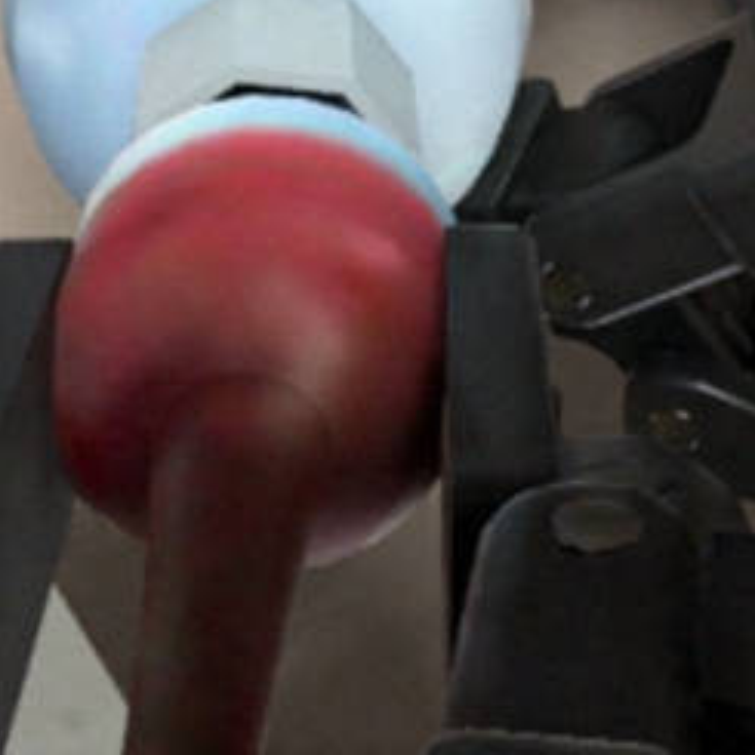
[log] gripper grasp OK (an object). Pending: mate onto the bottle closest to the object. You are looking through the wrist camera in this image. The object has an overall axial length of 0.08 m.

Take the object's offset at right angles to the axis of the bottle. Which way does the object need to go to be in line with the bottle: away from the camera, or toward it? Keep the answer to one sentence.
It needs to go toward the camera.
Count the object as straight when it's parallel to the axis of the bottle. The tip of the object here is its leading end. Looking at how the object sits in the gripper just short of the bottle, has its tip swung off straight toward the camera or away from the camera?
Its tip has swung 4° away from the camera.
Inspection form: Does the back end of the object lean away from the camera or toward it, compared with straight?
The back end leans 4° toward the camera.
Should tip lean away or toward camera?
toward
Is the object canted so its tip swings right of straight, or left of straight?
Right
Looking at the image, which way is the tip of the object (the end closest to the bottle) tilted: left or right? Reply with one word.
right
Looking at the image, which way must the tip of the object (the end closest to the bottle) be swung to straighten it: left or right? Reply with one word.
left
